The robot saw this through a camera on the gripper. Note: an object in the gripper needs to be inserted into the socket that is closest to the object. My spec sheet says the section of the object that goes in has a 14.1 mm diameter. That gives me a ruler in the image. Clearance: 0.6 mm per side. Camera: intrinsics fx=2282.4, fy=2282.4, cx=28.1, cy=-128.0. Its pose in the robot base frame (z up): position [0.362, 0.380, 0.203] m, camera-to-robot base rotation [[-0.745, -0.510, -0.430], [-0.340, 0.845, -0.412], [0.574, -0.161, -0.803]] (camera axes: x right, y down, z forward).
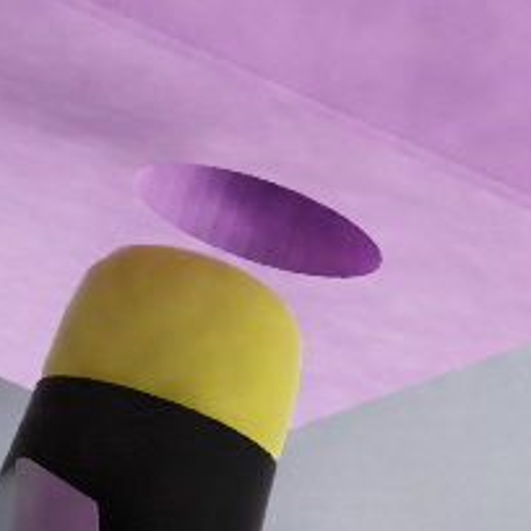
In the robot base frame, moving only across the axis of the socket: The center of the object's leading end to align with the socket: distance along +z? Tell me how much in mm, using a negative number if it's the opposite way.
-5

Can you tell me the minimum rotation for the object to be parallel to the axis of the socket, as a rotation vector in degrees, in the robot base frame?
[0, 0, 0]

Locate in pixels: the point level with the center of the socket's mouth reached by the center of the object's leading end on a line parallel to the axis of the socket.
(238, 172)

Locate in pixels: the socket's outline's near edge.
(270, 181)

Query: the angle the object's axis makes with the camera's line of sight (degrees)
73.3°

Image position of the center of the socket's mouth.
(255, 222)

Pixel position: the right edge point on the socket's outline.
(380, 265)

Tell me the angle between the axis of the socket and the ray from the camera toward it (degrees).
71.8°

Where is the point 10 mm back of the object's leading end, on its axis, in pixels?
(151, 439)

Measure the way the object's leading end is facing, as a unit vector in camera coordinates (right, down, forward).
[0.33, -0.85, 0.41]

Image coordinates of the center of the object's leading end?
(206, 267)

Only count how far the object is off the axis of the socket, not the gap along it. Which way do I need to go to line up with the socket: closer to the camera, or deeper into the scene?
Deeper into the scene.

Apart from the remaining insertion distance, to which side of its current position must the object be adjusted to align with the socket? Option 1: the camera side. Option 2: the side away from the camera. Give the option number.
2

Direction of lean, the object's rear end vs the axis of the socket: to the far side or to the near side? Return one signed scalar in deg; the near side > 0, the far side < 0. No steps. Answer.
0.0

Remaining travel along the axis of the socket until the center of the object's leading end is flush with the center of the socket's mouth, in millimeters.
6 mm

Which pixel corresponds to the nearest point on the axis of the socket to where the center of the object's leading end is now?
(225, 313)

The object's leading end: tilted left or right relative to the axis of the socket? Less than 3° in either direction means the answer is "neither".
neither
